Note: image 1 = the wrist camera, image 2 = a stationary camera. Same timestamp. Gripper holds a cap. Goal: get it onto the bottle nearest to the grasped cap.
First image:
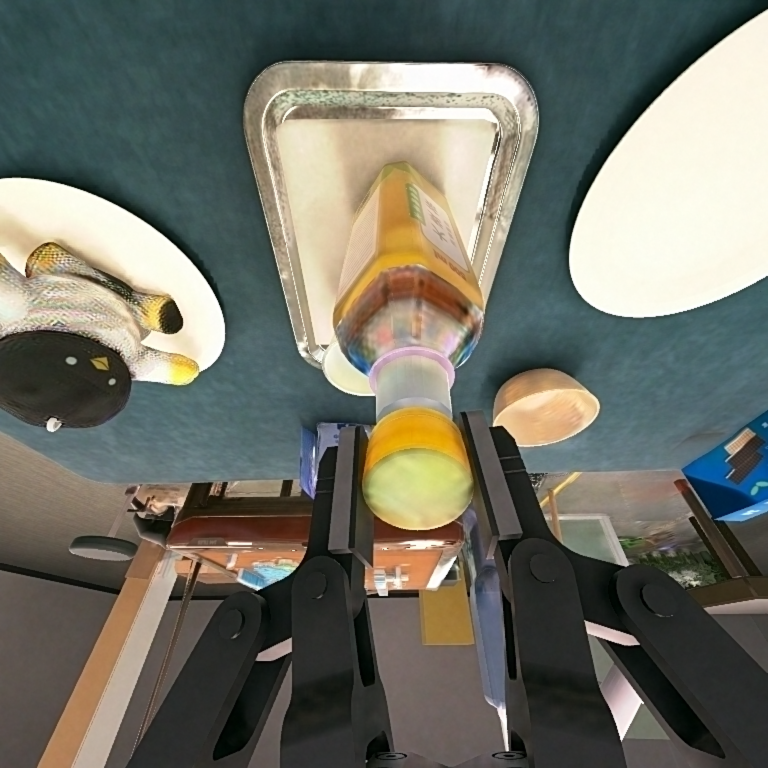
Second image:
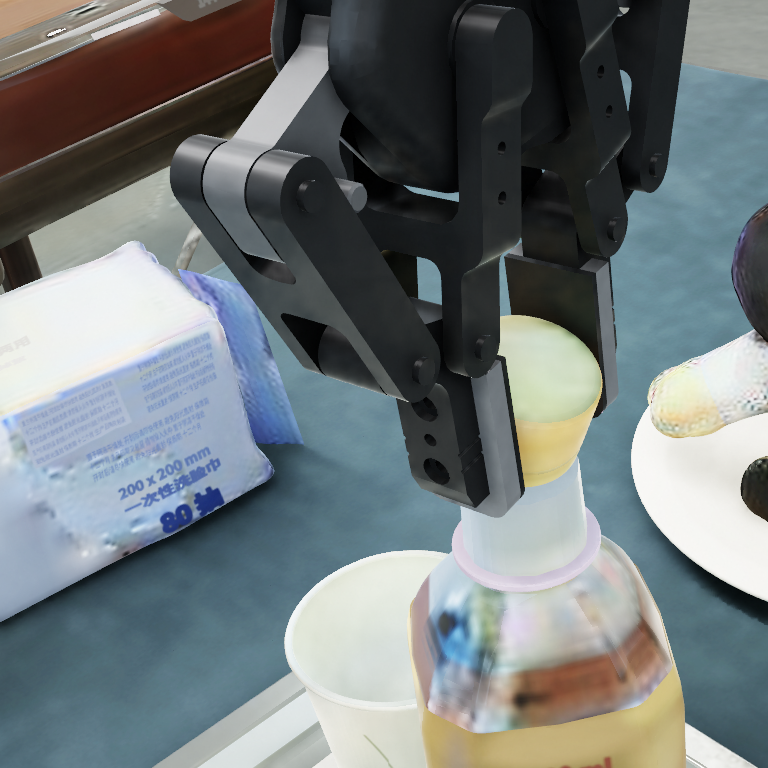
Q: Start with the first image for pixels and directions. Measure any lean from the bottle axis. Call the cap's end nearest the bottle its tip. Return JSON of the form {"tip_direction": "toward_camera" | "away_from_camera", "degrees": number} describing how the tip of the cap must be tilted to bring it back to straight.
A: {"tip_direction": "toward_camera", "degrees": 23}

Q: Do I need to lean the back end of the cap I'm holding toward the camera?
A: No.

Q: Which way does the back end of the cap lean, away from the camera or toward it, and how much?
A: Toward the camera, 23 degrees.

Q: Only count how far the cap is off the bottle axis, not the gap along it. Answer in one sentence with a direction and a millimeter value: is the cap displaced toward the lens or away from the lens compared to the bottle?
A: It is displaced 2 mm away from the lens.

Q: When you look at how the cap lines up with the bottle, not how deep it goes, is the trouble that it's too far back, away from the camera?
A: Yes
